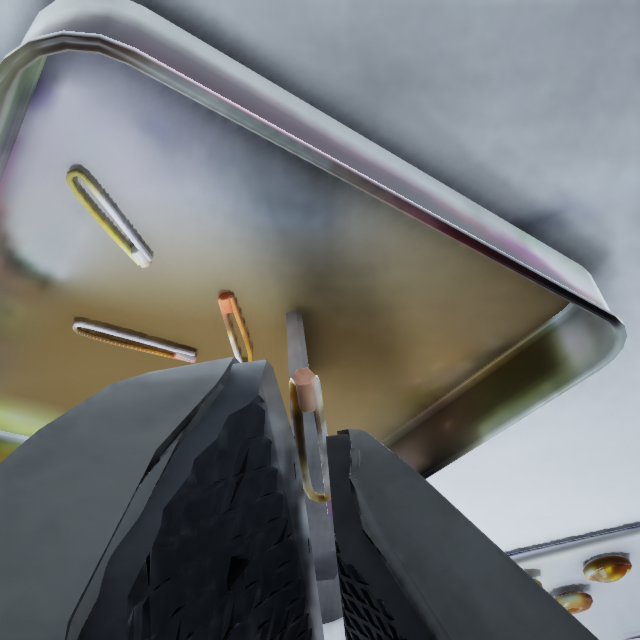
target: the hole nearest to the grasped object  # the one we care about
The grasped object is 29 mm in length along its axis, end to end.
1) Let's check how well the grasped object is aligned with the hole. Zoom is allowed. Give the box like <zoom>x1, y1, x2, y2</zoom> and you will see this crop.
<zoom>210, 340, 500, 630</zoom>
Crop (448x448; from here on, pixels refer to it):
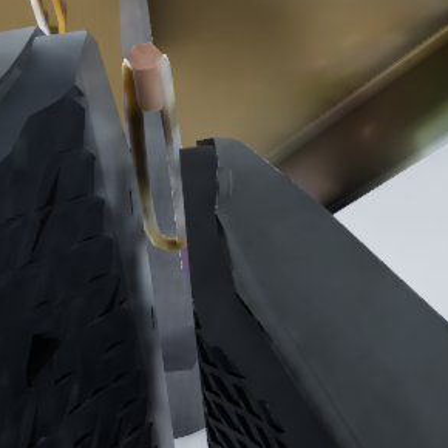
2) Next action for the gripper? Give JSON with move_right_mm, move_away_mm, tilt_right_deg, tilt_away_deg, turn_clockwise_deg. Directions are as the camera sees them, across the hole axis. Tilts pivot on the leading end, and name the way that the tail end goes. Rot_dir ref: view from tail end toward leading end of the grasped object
{"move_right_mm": -2.1, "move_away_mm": -4.1, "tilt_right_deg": 0, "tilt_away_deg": 0, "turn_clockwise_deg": 0}
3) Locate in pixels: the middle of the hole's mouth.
(163, 350)
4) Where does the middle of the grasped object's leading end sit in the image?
(172, 248)
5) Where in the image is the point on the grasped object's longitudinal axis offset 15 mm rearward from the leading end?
(161, 163)
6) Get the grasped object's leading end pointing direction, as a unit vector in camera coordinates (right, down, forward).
[0.06, 0.65, 0.76]
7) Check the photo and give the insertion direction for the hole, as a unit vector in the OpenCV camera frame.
[0.05, 0.65, 0.76]
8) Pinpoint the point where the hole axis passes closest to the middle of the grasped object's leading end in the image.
(154, 297)
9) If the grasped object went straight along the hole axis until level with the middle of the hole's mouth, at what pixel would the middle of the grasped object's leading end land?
(179, 305)
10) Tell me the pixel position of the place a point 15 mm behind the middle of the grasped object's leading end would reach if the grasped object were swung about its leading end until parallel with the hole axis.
(162, 163)
